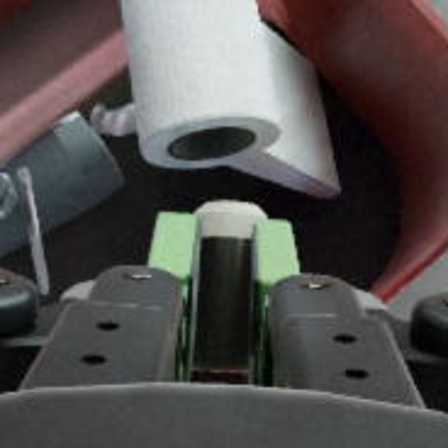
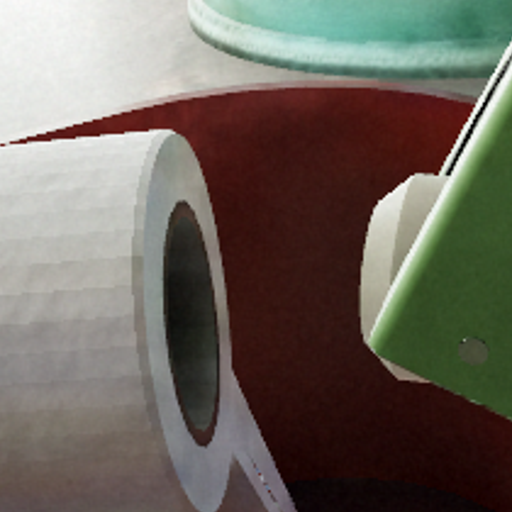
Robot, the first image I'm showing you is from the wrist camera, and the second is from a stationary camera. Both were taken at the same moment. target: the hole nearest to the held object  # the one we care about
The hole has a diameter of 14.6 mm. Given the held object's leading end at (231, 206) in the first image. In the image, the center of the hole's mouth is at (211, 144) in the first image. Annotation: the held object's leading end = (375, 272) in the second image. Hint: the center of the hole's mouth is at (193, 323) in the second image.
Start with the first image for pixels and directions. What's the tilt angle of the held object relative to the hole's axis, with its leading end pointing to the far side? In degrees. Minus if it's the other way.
-5.1
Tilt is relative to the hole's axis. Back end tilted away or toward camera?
away
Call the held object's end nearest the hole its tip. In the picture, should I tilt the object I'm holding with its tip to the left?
Yes
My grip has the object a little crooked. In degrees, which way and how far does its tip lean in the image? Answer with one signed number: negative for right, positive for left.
-12.2°
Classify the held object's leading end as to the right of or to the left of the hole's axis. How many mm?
Right, 1.7 mm
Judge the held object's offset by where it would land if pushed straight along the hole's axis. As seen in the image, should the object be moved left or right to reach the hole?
Left
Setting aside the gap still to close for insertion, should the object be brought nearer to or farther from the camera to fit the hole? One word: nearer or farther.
farther
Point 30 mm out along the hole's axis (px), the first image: (236, 300)
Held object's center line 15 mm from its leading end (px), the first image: (226, 289)
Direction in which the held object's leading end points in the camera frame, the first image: [0.07, -0.94, 0.33]
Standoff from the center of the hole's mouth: 13.1 mm
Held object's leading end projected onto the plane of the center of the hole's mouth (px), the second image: (192, 288)
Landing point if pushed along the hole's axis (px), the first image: (220, 139)
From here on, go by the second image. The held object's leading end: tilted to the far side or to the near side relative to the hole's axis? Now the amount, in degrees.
Far side, 7.6°
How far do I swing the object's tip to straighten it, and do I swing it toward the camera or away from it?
7.6°, toward the camera
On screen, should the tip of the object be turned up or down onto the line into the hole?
down
